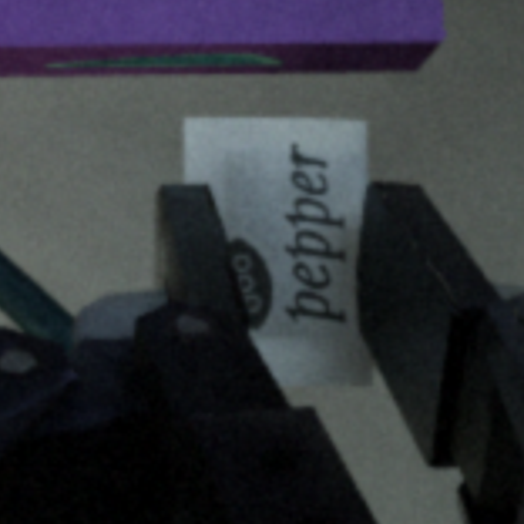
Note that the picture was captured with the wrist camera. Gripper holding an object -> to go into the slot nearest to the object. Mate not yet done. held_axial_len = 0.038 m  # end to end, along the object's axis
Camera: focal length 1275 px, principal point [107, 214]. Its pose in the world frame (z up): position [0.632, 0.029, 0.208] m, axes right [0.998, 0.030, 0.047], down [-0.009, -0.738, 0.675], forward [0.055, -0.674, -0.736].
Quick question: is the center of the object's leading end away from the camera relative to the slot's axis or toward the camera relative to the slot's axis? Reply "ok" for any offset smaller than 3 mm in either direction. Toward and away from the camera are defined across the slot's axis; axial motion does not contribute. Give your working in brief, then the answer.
Leading end at [276, 118], slot at [165, 60]
Gap along the axis ≈ 6.4 mm
Pushed straight in, it lands at [272, 77]
Its miss has a component of 25.3 px away from the camera
Scale that way ≈ 2.56 px/mm
Offset = 25.3 / 2.56 = 9.9 mm
Answer: Away
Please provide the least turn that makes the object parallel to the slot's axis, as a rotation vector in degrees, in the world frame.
[-7, 2, 1]
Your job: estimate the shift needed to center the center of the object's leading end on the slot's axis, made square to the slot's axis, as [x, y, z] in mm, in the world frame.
[-16.3, 6.1, 4.2]
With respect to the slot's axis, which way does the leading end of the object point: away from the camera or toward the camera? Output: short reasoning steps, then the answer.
If it were straight, the object would be seen about 71° from end-on
It's seen about 78° from end-on
Its tail end leans 78 - 71 = 7° away from the camera, so its leading end points toward the camera
Answer: Toward
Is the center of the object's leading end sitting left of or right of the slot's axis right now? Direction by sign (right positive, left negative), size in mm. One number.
14.9
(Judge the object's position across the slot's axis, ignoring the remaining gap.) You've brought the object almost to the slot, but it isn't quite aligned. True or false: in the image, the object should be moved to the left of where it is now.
True
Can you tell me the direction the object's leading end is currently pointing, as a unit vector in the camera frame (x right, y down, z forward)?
[0.00, -0.99, 0.14]
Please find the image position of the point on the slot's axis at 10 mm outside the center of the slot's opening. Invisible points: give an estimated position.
[169, 128]
